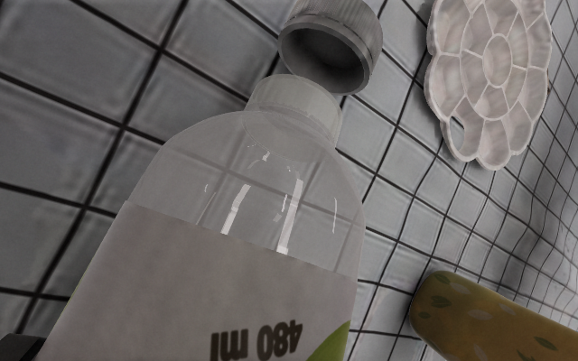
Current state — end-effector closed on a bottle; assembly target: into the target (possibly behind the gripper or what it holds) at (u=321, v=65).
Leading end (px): x=296, y=113
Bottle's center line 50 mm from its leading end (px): x=248, y=235
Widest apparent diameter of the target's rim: 90 px
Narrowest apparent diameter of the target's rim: 54 px
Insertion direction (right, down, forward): [0.42, -0.91, 0.06]
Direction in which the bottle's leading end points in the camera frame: [0.32, -0.88, 0.34]
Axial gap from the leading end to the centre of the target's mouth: 26.3 mm
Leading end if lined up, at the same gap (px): x=296, y=119
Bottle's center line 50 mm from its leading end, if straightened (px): x=242, y=229
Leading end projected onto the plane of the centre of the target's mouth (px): x=323, y=55

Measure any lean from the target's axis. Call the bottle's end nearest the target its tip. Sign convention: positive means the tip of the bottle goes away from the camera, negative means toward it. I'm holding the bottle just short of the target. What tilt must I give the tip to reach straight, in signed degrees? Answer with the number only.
-17

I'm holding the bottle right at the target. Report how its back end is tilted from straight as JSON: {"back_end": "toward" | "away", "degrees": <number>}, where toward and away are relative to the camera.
{"back_end": "toward", "degrees": 17}

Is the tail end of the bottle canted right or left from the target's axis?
Right

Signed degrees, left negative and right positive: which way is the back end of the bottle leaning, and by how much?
+3°

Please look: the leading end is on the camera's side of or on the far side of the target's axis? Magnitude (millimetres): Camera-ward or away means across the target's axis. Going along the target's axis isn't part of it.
Camera's side, 7.0 mm

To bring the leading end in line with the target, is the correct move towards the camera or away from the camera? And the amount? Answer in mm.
Away, 7.0 mm
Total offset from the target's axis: 7.1 mm
